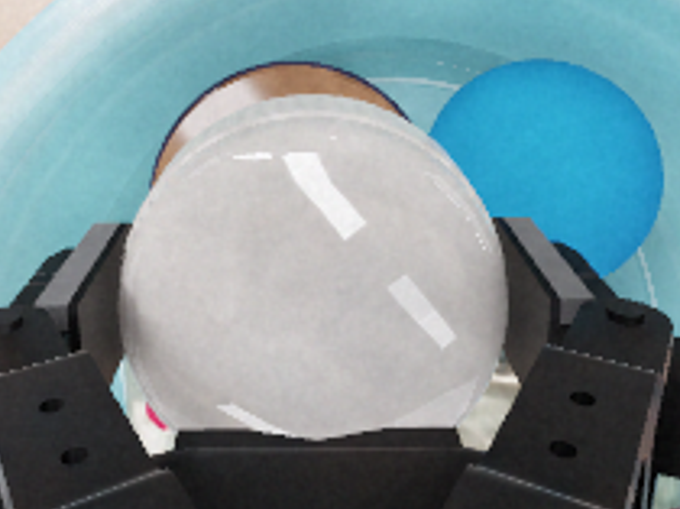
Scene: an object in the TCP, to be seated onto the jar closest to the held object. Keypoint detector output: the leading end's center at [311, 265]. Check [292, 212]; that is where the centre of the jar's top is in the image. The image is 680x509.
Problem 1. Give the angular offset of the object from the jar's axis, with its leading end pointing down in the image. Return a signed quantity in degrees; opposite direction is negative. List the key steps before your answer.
Leading end at [311, 265]
20 mm back along its center line: [313, 312]
If it were straight, that would be at [312, 286]
The difference has a component of 26.6 px down in the image
At about 5.78 px/mm, that's 26.6 / 5.78 = 4.6 mm
Its tail end leans asin(4.6 / 20) = 13° that way, so its leading end points up in the image
So: -13

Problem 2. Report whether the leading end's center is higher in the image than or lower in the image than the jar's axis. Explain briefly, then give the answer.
Leading end at [311, 265], jar at [292, 212]
Gap along the axis ≈ 12.7 mm
Pushed straight on, it lands at [311, 254]
Its miss has a component of 42.0 px down in the image
Scale that way ≈ 4.63 px/mm
Offset = 42.0 / 4.63 = 9.1 mm
So: lower

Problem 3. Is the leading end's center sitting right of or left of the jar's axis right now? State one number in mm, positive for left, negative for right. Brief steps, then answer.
Leading end at [311, 265], jar at [292, 212]
Gap along the axis ≈ 12.7 mm
Pushed straight on, it lands at [311, 254]
Its miss has a component of 19.1 px right
Scale that way ≈ 4.61 px/mm
Offset = 19.1 / 4.61 = 4.1 mm
So: -4.1

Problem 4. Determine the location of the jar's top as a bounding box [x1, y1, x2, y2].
[150, 70, 434, 356]

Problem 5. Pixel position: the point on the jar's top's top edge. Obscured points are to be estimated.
[292, 68]

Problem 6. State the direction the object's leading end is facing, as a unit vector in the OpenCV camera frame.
[0.00, -0.21, 0.98]

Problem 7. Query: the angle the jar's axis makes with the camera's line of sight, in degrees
7°
